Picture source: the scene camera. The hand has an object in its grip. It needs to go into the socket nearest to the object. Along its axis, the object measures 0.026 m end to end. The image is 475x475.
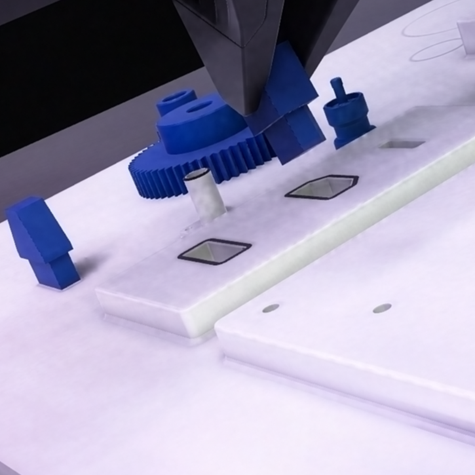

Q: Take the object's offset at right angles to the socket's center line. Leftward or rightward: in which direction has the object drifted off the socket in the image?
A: Leftward
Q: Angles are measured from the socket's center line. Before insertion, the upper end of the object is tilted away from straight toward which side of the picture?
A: Left
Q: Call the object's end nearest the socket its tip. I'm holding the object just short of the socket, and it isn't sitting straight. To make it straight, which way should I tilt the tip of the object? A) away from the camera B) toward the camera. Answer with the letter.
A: A
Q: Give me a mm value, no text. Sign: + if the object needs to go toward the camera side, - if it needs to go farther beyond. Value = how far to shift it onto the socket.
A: -5.4
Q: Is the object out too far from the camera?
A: No
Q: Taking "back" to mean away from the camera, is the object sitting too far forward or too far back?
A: too far forward
